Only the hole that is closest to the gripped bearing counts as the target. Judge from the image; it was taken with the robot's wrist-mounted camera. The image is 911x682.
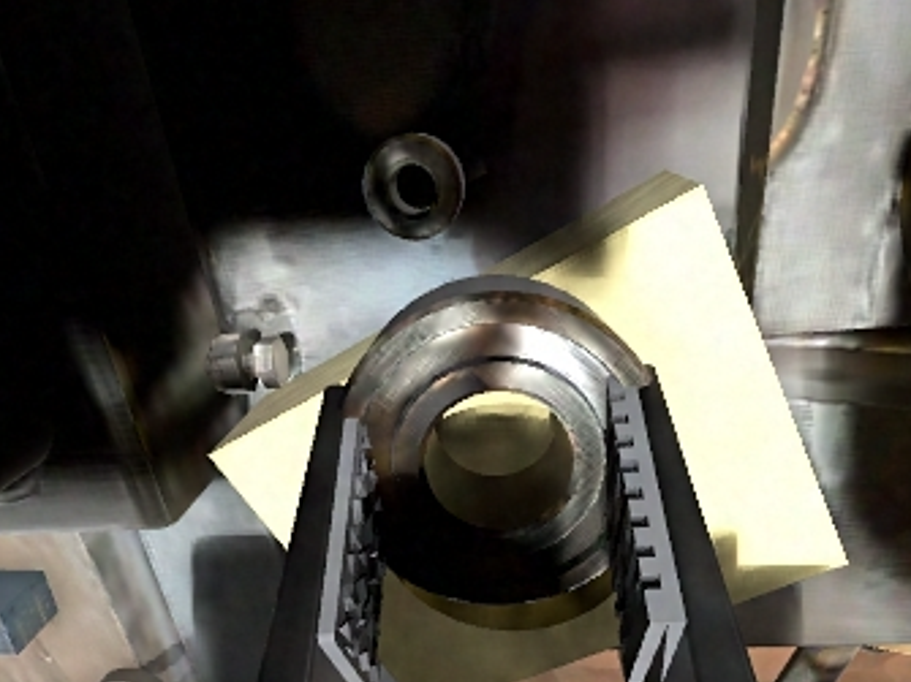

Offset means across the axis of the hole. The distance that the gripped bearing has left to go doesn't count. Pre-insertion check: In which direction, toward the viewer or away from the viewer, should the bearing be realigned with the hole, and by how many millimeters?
Away from the viewer, 25.1 mm
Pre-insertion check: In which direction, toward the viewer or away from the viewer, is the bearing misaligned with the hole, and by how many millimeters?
Toward the viewer, 25.1 mm
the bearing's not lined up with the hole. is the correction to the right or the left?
to the right
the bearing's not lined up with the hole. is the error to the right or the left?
to the left
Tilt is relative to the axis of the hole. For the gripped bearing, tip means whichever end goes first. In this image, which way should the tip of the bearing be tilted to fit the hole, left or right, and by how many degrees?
Right, 4 degrees
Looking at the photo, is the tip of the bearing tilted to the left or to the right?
To the left.
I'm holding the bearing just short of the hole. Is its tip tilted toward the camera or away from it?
Away from the camera.
